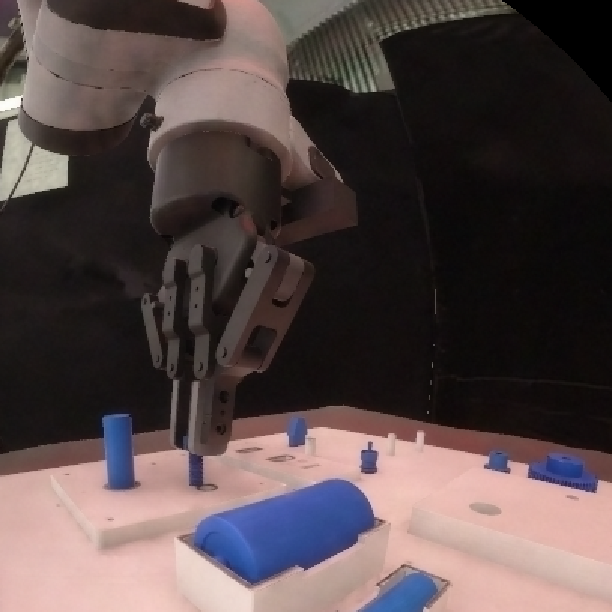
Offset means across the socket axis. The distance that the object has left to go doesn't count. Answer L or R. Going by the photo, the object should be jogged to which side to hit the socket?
R
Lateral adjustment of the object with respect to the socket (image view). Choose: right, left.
Right
